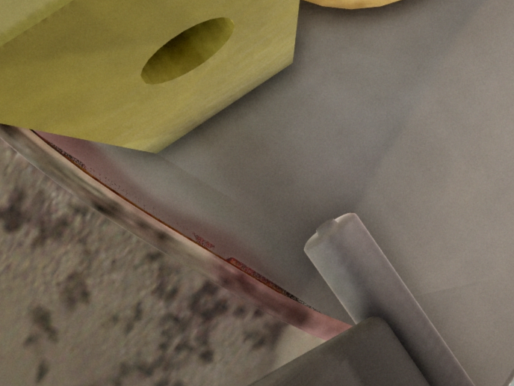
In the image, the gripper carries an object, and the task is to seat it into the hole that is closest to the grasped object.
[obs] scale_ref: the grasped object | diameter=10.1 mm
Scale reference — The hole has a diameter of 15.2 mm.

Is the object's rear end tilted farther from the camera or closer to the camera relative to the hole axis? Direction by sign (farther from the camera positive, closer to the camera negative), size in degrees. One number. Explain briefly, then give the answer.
If it were straight, the object would be seen about 98° from end-on
It's seen about 100° from end-on
Its rear end leans 100 - 98 = 2° farther from the camera, so its leading end points closer to the camera
=> 2
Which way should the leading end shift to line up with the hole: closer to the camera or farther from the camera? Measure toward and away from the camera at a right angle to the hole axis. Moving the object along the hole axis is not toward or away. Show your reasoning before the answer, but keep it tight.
Leading end at [324, 224], hole at [189, 52]
Gap along the axis ≈ 32.0 mm
Pushed straight in, it lands at [210, 57]
Its miss has a component of 15.3 px farther from the camera
Scale that way ≈ 2.19 px/mm
Offset = 15.3 / 2.19 = 7.0 mm
=> closer
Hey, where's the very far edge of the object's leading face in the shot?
[321, 220]
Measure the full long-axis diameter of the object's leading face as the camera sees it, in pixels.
64 px
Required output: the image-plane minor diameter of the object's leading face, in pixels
11 px
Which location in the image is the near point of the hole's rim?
[176, 35]
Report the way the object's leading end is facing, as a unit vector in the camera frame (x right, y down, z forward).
[-0.57, -0.82, -0.07]
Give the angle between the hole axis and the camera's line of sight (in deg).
71 degrees
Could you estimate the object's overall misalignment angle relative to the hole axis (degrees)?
1 degree
